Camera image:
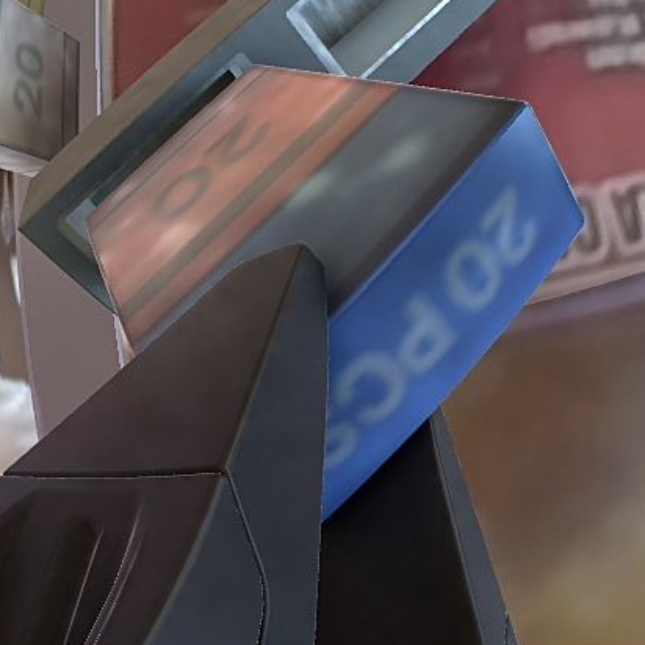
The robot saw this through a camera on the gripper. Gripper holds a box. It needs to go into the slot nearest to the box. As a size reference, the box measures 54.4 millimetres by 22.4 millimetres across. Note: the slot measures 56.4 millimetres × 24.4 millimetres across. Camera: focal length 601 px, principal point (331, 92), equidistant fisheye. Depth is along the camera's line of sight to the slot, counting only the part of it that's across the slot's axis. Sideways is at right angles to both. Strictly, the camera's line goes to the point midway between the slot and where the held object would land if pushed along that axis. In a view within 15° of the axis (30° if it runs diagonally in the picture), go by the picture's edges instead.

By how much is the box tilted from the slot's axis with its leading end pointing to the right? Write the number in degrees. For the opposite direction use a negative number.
-8

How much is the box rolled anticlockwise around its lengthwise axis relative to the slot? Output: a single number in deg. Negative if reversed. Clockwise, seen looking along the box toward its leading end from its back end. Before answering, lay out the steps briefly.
Across its leading end, its midline runs from (114, 254) to (281, 97)
Matched to the slot, that would run from (117, 257) to (279, 94)
So it's rolled about 2° clockwise
Answer: -2

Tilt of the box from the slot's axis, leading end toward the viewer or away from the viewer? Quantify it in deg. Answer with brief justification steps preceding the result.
Leading end at (198, 174)
50 mm back along its center line: (288, 242)
If it were straight, that would be at (256, 273)
The difference has a component of 11.0 px toward the viewer
At about 5.4 px/mm, that's 11.0 / 5.4 = 2.0 mm
Its back end leans asin(2.0 / 50) = 2° that way, so its leading end points away from the viewer
Answer: away, 2°

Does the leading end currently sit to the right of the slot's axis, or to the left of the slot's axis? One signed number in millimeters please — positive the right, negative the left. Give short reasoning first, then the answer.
Leading end at (198, 174), slot at (180, 177)
Gap along the axis ≈ 6.3 mm
Pushed straight in, it lands at (194, 166)
Its miss has a component of 17.0 px to the right
Scale that way ≈ 4.09 px/mm
Offset = 17.0 / 4.09 = 4.2 mm
Answer: +4.2

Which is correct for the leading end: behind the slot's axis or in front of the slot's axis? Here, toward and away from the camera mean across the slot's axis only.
in front

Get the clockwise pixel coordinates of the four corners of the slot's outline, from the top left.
(64, 219), (235, 63), (296, 135), (133, 282)

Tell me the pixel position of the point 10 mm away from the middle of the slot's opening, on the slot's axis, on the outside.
(187, 191)

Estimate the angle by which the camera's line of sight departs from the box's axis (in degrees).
21°

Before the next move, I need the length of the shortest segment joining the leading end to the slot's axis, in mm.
4.3 mm
